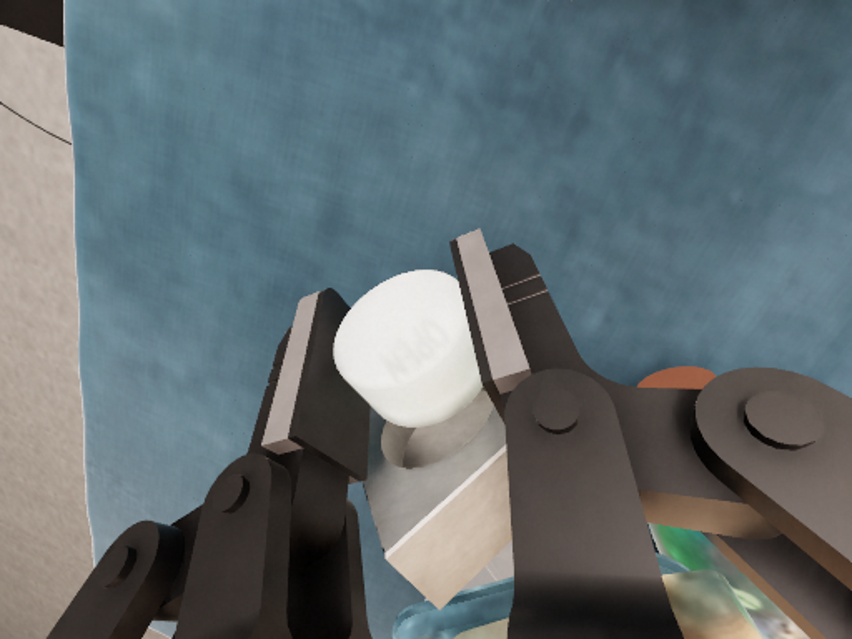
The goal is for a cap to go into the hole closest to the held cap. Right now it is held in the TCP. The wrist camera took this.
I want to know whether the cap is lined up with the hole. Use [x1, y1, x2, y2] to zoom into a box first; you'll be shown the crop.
[310, 290, 590, 570]
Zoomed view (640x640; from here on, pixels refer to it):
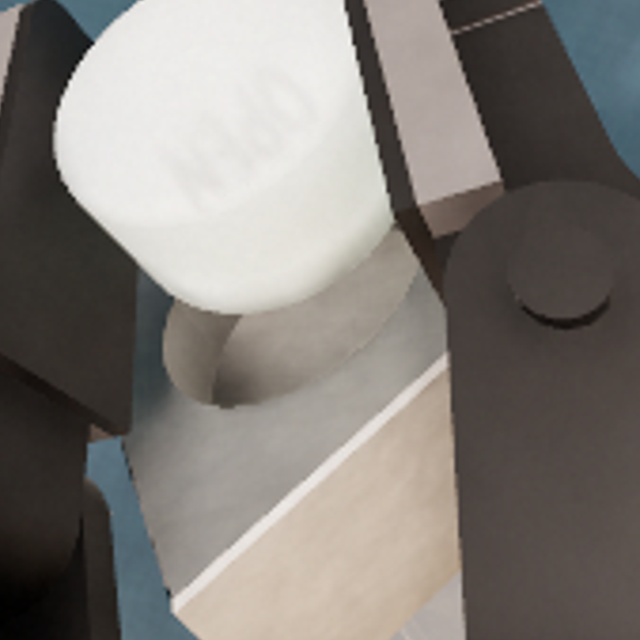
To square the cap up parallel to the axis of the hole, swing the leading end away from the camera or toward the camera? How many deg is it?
toward, 20.1°
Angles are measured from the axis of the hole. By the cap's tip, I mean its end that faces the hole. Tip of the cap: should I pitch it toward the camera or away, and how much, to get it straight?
Toward, 20.1°
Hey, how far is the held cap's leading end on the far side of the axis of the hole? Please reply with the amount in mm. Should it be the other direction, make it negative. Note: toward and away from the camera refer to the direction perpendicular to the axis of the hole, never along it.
0
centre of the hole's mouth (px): (288, 274)
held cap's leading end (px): (269, 171)
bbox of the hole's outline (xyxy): [163, 170, 425, 406]
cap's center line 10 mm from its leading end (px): (227, 112)
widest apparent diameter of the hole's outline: 307 px
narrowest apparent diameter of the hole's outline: 175 px
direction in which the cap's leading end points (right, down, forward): [0.40, 0.64, 0.66]
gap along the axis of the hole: 11 mm
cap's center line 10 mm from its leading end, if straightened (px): (215, 96)
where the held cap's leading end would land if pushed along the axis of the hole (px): (322, 246)
